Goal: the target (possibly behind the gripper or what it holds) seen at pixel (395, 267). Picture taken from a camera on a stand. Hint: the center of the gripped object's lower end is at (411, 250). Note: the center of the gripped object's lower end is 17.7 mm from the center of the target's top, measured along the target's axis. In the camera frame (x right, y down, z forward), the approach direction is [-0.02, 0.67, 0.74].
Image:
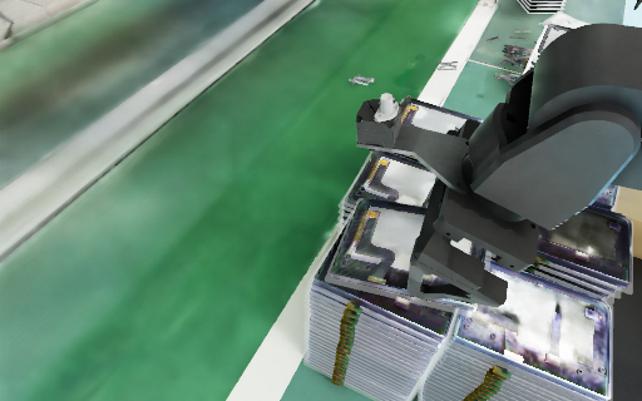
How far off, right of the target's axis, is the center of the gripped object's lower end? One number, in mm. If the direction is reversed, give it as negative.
10

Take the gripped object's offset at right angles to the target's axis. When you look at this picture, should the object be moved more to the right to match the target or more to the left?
left

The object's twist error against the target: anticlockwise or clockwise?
The twist error is anticlockwise.

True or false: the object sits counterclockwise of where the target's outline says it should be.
True.

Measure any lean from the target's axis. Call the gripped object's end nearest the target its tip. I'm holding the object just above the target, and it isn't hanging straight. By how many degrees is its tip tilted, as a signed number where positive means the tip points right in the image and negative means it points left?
10°

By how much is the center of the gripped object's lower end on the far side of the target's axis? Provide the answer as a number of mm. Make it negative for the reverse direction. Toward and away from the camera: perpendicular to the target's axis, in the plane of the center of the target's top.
9

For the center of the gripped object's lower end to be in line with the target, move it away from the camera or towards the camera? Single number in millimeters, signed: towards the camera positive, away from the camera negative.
9

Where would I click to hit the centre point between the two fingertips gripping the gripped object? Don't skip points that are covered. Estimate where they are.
(426, 249)

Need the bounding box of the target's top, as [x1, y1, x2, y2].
[312, 209, 474, 339]

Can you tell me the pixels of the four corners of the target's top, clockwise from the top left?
(354, 209), (474, 256), (446, 339), (312, 278)

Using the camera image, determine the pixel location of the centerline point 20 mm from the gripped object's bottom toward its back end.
(411, 236)

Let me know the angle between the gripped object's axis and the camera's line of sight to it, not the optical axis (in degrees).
36°

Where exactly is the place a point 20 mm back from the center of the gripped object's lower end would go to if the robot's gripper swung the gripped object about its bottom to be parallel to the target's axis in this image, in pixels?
(415, 236)

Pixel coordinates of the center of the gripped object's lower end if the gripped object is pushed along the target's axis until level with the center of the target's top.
(408, 262)

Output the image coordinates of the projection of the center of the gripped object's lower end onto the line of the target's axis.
(398, 255)
